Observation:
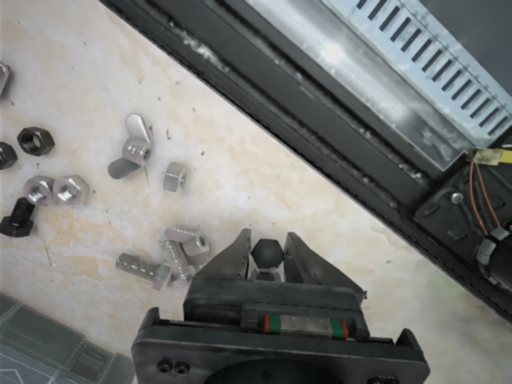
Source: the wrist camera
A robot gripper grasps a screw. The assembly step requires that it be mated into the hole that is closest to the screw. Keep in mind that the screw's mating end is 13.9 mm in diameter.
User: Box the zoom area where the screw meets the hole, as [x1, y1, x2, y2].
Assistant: [220, 200, 320, 300]
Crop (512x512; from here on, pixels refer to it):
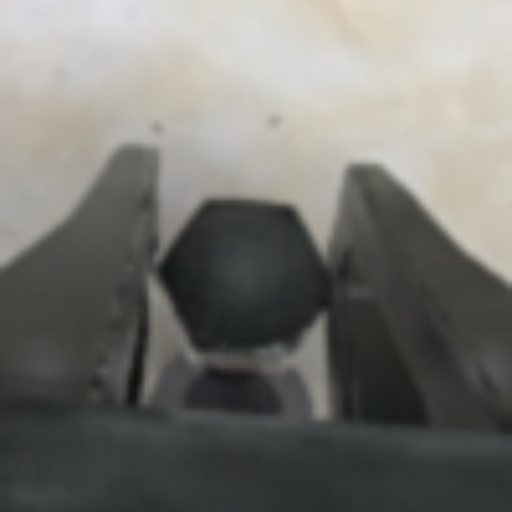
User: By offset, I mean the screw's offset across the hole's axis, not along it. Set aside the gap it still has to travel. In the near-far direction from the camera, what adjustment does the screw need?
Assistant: Move it farther from the camera.
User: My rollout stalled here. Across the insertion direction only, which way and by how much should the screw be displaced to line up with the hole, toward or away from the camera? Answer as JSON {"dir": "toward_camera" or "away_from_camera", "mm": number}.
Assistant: {"dir": "away_from_camera", "mm": 2.4}
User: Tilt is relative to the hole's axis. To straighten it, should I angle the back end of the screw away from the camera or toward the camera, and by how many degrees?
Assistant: Away from the camera, 14 degrees
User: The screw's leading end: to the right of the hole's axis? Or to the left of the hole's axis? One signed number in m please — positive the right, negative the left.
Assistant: -0.0018
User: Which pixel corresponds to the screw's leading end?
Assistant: (235, 339)
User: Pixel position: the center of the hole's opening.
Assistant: (232, 411)
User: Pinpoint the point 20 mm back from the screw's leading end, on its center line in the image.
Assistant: (242, 304)
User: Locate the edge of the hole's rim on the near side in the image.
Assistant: (222, 459)
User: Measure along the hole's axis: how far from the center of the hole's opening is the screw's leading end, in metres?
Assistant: 0.0284 m
